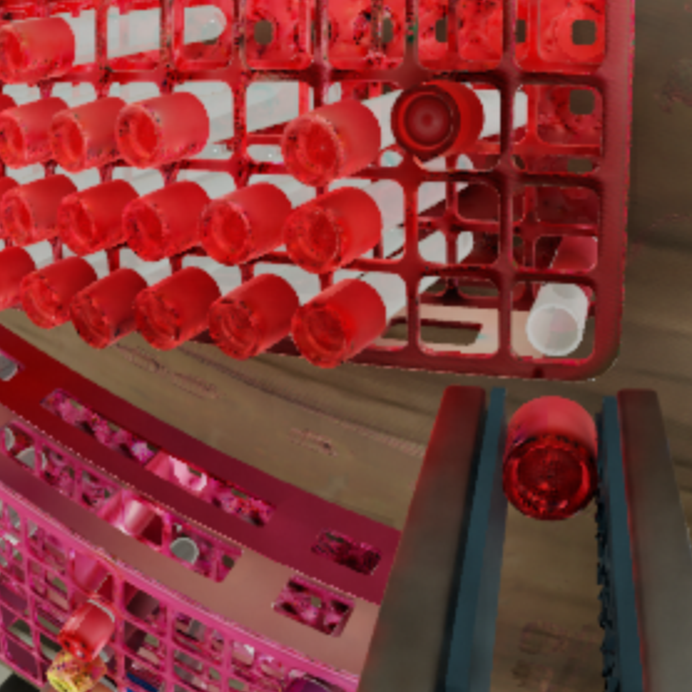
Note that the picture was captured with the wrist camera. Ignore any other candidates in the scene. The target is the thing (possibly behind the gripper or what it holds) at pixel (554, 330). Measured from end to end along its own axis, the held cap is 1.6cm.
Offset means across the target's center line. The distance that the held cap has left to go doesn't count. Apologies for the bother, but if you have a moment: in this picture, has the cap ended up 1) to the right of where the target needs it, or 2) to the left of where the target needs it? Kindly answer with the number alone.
1

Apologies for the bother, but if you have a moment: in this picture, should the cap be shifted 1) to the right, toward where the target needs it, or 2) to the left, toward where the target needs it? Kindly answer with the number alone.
2

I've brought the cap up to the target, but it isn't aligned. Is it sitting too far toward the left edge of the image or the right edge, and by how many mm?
The right edge, 4 mm

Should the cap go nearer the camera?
Yes

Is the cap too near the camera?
No

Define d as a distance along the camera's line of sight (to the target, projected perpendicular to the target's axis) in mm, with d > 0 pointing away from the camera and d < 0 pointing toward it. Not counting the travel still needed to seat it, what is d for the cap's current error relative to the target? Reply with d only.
6

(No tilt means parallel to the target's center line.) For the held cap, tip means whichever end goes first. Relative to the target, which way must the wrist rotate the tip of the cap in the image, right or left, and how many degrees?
Right, 3.3 degrees

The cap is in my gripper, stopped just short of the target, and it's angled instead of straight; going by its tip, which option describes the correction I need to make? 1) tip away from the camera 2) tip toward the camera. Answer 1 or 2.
2

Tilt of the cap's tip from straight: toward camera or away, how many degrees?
Away, 7.4°
